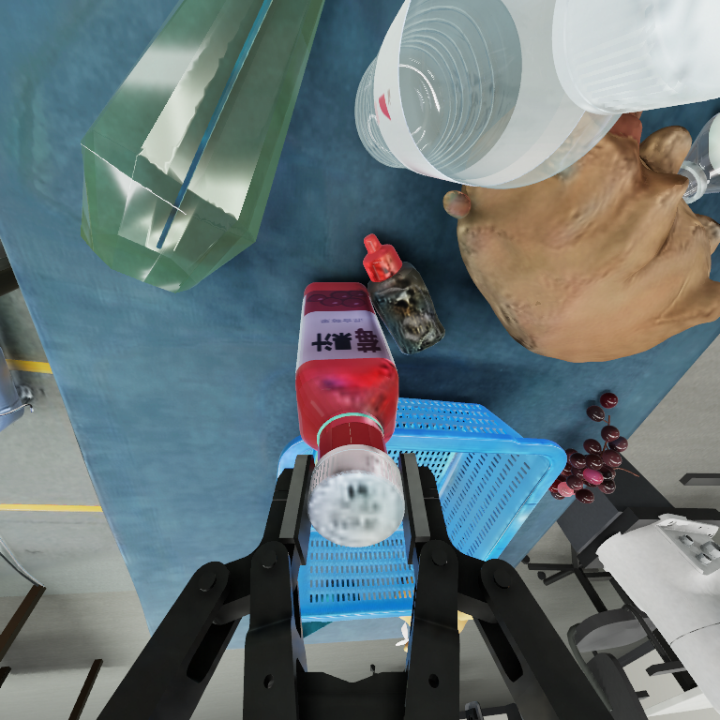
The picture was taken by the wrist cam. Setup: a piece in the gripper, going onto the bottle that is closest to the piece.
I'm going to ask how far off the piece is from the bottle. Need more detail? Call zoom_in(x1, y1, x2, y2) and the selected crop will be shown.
zoom_in(270, 400, 410, 540)
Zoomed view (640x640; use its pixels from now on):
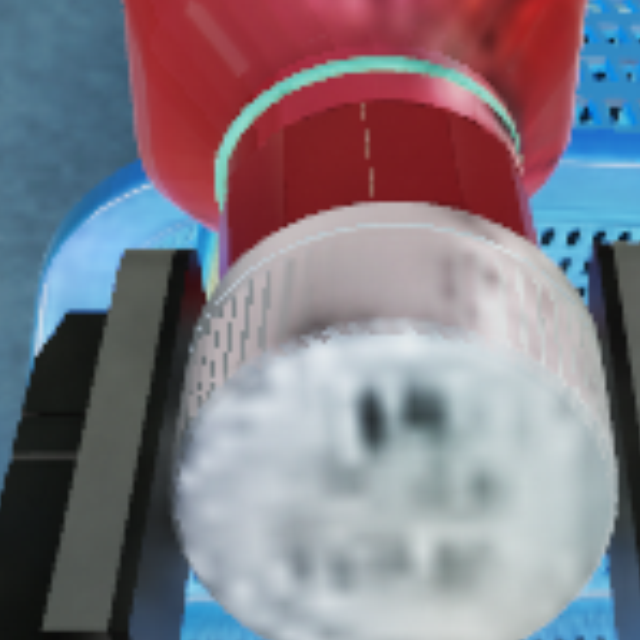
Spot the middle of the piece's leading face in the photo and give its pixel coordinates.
[395, 377]
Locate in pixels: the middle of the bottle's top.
[384, 312]
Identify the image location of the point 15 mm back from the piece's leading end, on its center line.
[393, 497]
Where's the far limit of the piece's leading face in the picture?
[409, 537]
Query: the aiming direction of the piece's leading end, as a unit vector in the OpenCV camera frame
[0.00, -0.34, 0.94]
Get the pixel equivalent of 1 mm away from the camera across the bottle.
6.3
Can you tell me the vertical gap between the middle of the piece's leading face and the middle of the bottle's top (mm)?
9.5 mm
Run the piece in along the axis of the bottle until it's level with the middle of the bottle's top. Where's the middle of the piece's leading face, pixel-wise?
[386, 297]
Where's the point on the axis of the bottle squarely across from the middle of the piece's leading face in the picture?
[393, 392]
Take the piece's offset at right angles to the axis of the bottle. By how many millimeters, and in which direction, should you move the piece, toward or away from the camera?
2.2 mm away from the camera
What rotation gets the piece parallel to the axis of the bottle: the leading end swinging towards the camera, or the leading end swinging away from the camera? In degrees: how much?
Towards, 13.8°
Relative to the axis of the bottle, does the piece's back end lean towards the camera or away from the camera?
Towards
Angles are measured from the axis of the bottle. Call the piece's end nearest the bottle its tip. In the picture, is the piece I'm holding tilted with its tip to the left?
No
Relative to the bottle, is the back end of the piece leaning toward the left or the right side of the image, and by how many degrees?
Toward the left side, 5.0 degrees
